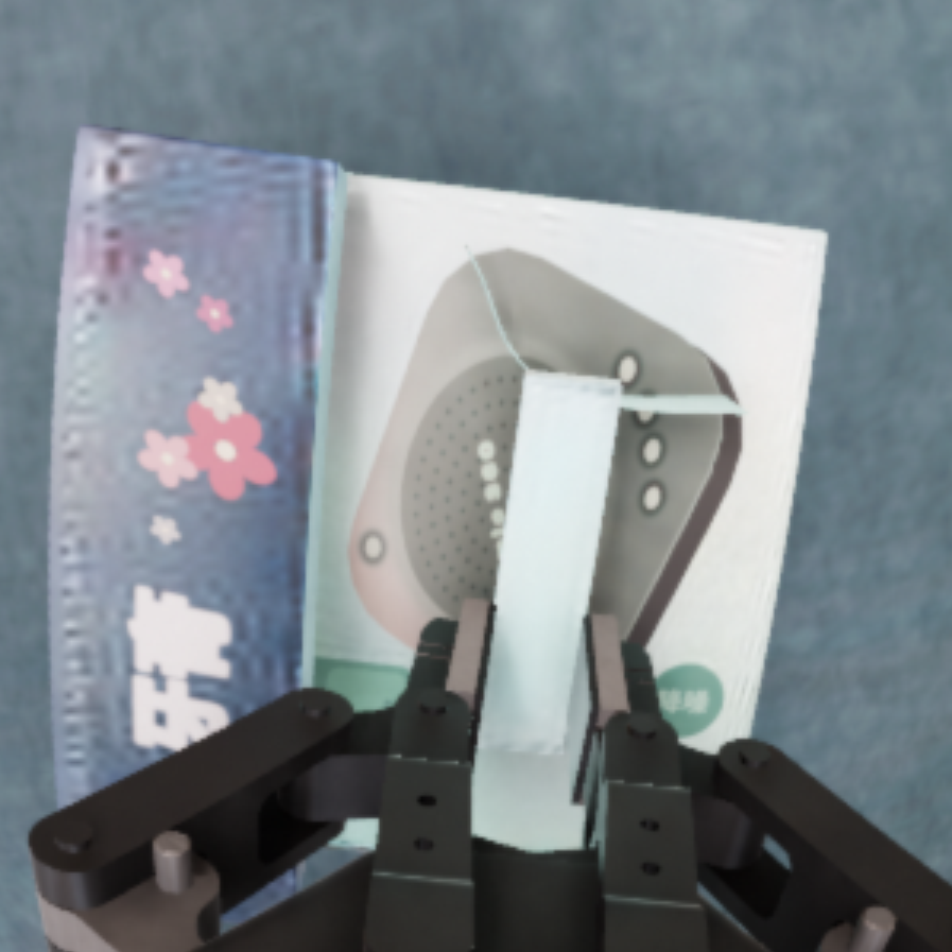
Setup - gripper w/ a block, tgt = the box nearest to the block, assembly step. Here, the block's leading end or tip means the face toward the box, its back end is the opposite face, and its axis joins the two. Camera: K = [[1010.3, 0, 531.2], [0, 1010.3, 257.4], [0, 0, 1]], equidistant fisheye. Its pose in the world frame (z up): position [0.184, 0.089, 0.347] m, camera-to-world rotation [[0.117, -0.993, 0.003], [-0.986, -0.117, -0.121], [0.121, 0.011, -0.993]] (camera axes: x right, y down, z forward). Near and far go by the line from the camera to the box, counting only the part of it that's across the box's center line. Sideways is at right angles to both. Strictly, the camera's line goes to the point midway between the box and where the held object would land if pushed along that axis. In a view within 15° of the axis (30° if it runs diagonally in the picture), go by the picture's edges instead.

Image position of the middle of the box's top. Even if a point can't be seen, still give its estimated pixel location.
x=552, y=562
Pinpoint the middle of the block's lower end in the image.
x=545, y=566
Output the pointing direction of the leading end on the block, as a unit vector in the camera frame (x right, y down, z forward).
[0.00, -0.02, 1.00]
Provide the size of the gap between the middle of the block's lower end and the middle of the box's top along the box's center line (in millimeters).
18.2 mm
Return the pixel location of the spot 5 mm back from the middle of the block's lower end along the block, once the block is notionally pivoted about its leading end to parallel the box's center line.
x=548, y=574
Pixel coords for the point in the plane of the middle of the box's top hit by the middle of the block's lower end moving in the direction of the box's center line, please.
x=534, y=541
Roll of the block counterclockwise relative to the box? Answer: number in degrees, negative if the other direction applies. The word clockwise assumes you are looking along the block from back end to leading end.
-1
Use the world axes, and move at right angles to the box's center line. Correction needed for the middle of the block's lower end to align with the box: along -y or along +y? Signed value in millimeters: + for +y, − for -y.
-4.7
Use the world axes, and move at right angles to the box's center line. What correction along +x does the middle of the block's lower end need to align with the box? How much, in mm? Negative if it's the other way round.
-4.7
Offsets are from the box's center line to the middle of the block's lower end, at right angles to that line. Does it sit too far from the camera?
No.
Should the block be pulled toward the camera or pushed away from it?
pushed
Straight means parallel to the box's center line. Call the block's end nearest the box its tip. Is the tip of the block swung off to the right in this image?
Yes.
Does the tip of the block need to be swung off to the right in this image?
No.
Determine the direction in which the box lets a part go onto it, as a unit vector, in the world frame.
[0.00, 0.00, -1.00]
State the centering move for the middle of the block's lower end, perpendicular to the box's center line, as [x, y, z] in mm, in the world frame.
[-4.7, -4.7, 0.0]
